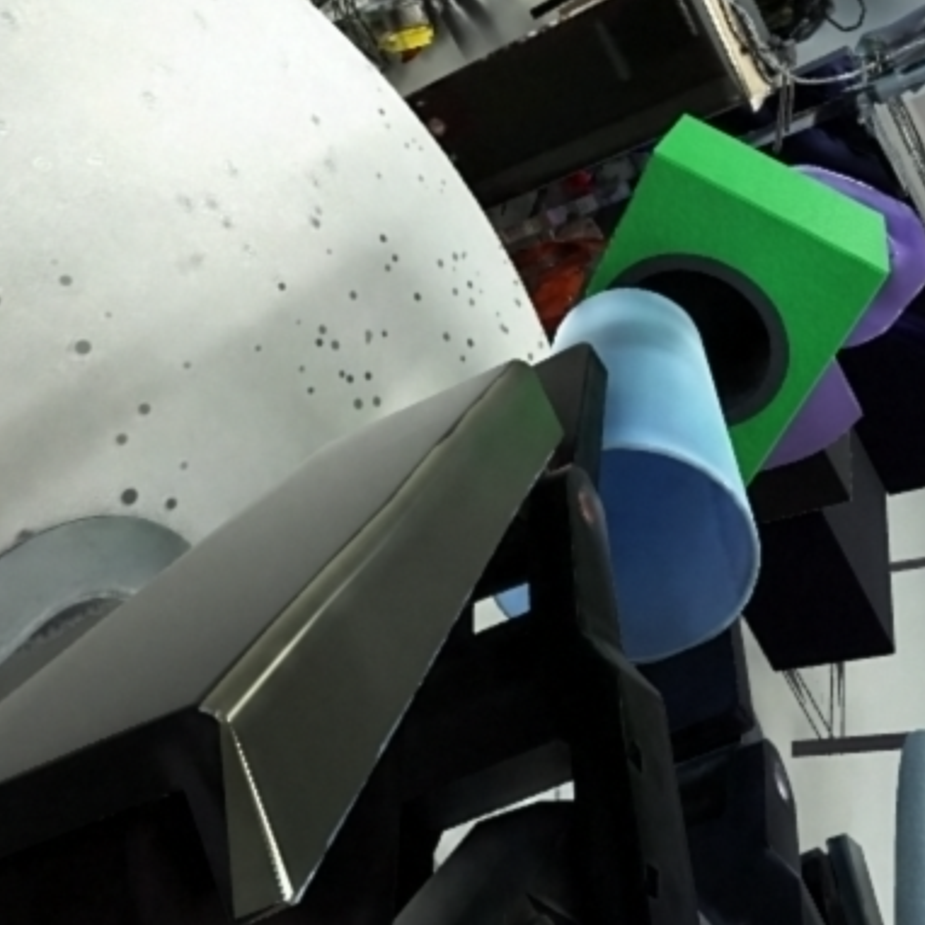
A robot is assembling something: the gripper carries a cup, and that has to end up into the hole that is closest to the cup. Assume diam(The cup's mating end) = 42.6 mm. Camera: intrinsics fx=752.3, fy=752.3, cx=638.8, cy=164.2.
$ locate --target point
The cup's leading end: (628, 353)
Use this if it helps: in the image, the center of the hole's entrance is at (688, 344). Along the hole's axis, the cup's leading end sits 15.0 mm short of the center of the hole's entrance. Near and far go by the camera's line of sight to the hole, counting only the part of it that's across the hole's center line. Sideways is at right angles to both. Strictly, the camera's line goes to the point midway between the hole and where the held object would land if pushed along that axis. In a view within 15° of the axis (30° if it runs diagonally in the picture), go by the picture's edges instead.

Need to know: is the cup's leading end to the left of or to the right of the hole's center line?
left
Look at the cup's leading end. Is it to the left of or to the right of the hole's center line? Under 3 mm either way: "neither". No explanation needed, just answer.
left
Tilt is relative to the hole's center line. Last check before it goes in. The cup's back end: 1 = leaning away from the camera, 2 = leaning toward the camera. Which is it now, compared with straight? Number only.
2
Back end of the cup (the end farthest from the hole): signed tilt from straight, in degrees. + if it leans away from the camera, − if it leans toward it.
-5°
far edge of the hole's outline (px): (659, 405)
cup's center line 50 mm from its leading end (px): (622, 494)
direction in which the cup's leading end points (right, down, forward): [0.01, -0.30, 0.95]
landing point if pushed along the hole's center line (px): (643, 324)
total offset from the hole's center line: 13.4 mm
